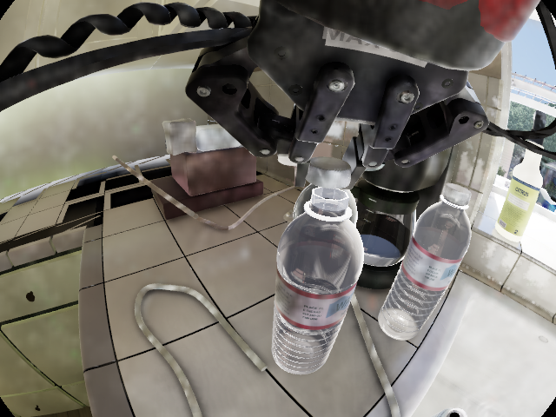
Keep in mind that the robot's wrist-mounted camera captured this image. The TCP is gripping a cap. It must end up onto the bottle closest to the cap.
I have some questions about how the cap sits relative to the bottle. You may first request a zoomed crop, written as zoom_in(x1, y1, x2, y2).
zoom_in(280, 130, 380, 230)
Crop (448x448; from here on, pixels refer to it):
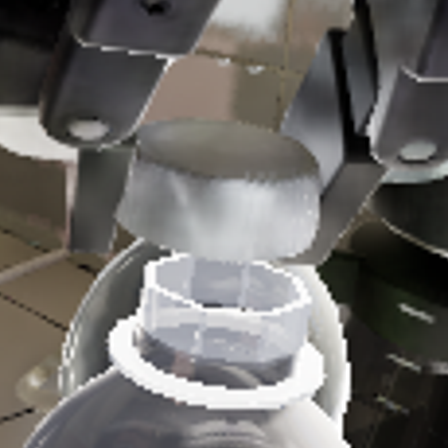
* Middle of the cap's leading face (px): [214, 219]
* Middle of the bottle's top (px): [227, 281]
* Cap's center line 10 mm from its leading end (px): [222, 155]
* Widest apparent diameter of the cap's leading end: 203 px
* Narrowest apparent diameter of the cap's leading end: 77 px
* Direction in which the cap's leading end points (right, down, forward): [-0.03, 0.86, 0.50]
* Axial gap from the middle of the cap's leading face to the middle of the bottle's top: 6 mm
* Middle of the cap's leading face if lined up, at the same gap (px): [233, 240]
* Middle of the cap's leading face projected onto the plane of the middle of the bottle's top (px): [208, 258]
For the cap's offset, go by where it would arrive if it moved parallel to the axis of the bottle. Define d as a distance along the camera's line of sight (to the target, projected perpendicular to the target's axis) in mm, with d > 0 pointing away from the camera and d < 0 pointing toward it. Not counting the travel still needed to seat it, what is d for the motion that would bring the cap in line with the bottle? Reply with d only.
-8
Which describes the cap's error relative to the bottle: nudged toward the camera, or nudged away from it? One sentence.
It's nudged away from the camera.
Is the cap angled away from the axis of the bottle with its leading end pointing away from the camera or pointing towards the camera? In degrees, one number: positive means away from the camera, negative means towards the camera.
4
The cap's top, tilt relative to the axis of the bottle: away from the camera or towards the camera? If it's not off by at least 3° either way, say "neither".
Towards
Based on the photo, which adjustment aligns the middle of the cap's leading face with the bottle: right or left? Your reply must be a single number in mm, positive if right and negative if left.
3
